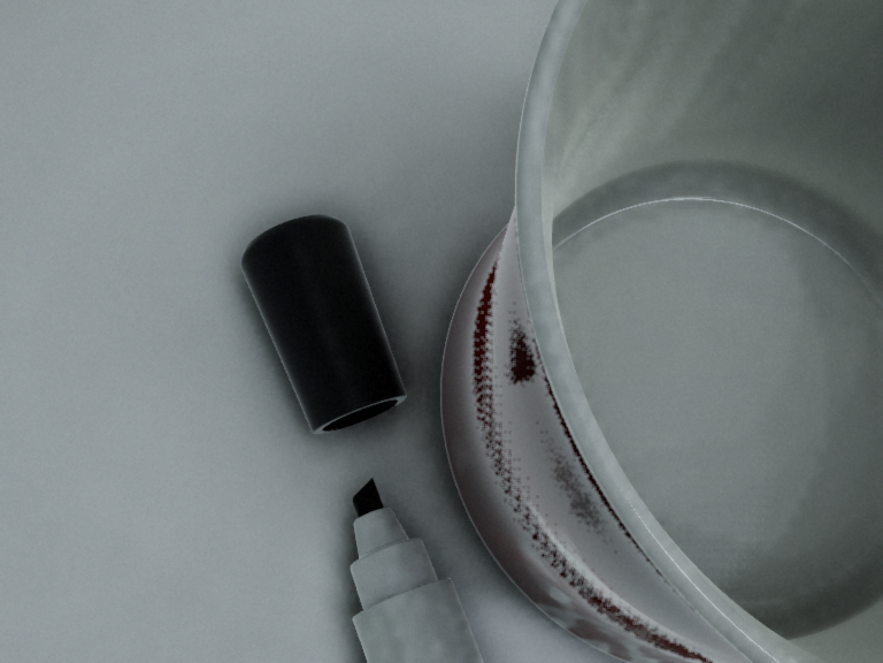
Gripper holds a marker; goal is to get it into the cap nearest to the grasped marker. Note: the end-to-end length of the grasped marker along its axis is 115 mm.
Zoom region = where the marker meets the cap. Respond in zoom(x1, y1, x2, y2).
zoom(210, 353, 520, 663)
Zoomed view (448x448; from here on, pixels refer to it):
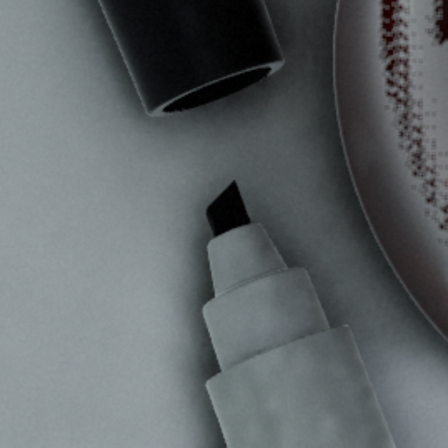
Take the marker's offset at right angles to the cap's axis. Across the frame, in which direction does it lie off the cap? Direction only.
left
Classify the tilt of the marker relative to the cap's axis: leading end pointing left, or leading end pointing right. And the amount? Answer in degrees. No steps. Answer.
0°
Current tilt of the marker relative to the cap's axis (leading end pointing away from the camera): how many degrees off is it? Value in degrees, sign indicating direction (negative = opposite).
8
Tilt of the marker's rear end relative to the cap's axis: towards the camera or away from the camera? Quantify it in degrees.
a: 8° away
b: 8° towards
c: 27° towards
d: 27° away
b
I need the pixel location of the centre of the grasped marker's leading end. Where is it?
[221, 186]
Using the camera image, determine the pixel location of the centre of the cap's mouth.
[216, 89]
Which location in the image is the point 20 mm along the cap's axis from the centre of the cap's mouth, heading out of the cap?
[279, 256]
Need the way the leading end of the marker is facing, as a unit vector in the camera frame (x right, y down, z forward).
[-0.37, -0.87, 0.33]
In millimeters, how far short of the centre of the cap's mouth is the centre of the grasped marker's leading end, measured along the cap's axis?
10.3 mm
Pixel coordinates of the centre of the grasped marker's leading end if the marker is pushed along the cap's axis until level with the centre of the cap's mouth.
[189, 101]
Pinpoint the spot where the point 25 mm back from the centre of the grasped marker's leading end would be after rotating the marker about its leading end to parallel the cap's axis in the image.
[301, 401]
